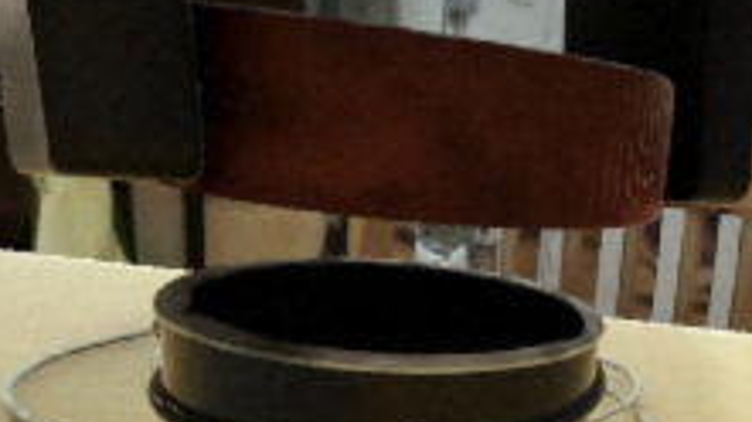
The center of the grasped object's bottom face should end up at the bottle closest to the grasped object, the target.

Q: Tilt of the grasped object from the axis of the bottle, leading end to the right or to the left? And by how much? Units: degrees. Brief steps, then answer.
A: Leading end at x=416, y=185
10 mm back along its center line: x=419, y=56
If it were straight, that would be at x=420, y=56
The difference has a component of 1.0 px to the left
At about 13.33 px/mm, that's 1.0 / 13.33 = 0.1 mm
Its upper end leans asin(0.1 / 10) = 1° that way, so its leading end points to the right
Answer: Right, 1°
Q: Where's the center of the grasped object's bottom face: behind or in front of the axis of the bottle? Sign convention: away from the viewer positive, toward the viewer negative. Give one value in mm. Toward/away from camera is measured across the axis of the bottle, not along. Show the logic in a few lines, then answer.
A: Leading end at x=416, y=185, bottle at x=396, y=299
Gap along the axis ≈ 9.2 mm
Pushed straight on, it lands at x=412, y=293
Its miss has a component of 6.4 px away from the viewer
Scale that way ≈ 2.73 px/mm
Offset = 6.4 / 2.73 = 2.3 mm
Answer: 2.3
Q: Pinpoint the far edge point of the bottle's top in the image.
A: x=399, y=258
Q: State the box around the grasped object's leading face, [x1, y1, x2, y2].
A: [121, 151, 661, 230]
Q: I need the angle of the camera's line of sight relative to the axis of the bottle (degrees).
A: 76°
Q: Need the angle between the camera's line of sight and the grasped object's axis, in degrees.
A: 84°
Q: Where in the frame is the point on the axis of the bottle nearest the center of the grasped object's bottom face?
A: x=400, y=187
